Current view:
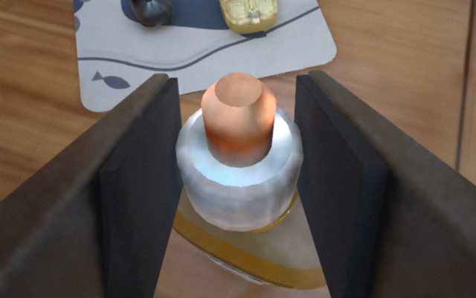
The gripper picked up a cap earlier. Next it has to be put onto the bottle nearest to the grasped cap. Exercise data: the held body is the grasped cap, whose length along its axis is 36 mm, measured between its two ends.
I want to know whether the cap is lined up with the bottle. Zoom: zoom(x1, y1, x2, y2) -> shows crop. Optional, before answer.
zoom(110, 30, 370, 290)
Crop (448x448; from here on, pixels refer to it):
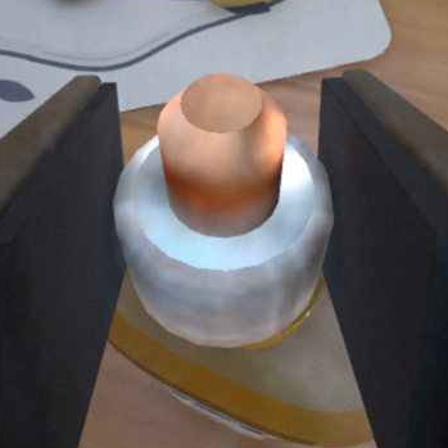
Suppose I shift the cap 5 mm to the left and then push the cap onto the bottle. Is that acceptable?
Not yet. That move goes the wrong way. Swing the cap's top 12.7° toward the viewer, pivoting on its leading end. Move the cap 5 mm to the right. Then slide it straight on.
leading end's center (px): (225, 256)
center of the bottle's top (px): (252, 262)
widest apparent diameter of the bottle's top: 149 px
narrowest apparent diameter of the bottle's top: 141 px
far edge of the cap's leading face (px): (229, 180)
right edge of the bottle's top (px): (327, 265)
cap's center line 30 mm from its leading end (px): (222, 137)
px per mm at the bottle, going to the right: 5.9
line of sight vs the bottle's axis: 15.9°
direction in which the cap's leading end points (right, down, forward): [0.02, 0.56, 0.83]
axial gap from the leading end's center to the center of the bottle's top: 4 mm
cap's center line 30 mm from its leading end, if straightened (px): (222, 184)
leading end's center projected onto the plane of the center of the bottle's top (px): (225, 263)
